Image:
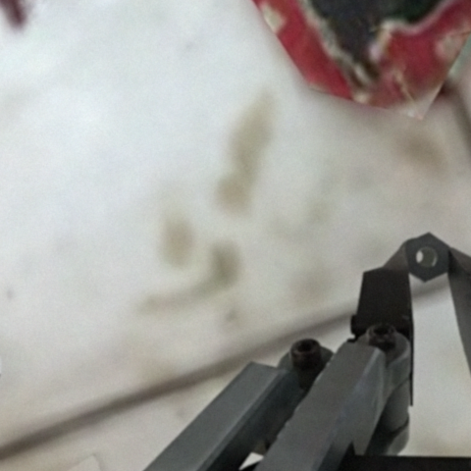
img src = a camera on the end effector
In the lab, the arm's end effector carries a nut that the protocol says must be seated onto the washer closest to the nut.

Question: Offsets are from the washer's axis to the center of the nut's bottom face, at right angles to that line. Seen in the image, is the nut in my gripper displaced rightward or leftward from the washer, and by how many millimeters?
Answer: Rightward, 4 mm

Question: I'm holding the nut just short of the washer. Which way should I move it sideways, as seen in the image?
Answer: Left.

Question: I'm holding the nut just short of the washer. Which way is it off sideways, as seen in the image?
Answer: Right.

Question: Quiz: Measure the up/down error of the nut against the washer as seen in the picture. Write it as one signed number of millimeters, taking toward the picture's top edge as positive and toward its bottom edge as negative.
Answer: -2 mm

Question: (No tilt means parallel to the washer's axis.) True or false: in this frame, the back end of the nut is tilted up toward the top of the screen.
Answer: True

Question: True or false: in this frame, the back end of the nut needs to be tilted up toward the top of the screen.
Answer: False

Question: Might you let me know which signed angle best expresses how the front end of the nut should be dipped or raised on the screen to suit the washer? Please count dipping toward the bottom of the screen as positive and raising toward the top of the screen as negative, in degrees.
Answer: -5.3°
